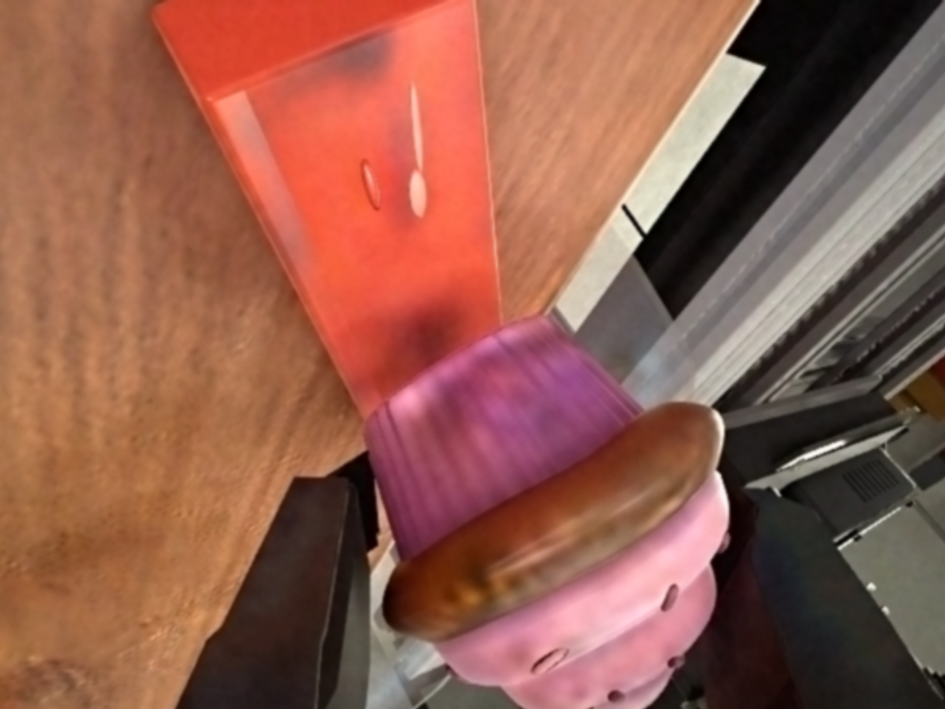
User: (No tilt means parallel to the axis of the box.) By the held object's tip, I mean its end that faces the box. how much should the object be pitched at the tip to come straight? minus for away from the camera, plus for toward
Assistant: -21°

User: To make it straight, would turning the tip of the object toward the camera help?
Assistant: No

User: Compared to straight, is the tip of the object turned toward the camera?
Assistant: Yes

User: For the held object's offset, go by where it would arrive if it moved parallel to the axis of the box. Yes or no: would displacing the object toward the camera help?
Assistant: No

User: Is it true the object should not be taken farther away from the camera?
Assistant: No
